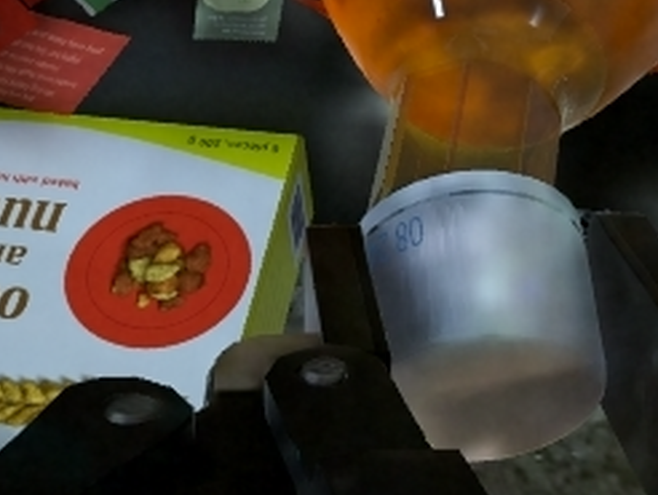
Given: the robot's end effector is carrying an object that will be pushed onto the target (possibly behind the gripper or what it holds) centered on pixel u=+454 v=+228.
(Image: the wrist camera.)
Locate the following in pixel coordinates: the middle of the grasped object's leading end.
[464, 247]
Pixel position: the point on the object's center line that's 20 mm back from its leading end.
[481, 374]
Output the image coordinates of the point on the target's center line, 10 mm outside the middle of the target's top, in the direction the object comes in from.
[445, 285]
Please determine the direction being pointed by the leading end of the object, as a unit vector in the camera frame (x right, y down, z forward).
[-0.02, -0.77, 0.64]
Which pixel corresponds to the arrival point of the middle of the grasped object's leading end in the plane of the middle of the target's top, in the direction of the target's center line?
[471, 201]
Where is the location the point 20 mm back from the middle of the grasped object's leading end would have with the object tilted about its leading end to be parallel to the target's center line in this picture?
[446, 375]
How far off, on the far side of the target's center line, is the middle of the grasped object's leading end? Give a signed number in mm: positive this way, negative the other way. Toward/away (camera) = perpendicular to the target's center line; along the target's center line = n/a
-6.4
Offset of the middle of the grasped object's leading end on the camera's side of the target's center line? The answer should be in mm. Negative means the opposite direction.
+6.4
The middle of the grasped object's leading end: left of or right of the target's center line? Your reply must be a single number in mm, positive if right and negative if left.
+1.7
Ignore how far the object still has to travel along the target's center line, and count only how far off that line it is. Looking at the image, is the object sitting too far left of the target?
No
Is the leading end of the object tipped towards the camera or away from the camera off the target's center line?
away
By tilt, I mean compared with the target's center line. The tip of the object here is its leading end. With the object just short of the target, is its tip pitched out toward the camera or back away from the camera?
Back away from the camera
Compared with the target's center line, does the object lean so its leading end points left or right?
left
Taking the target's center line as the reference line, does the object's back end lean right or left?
right
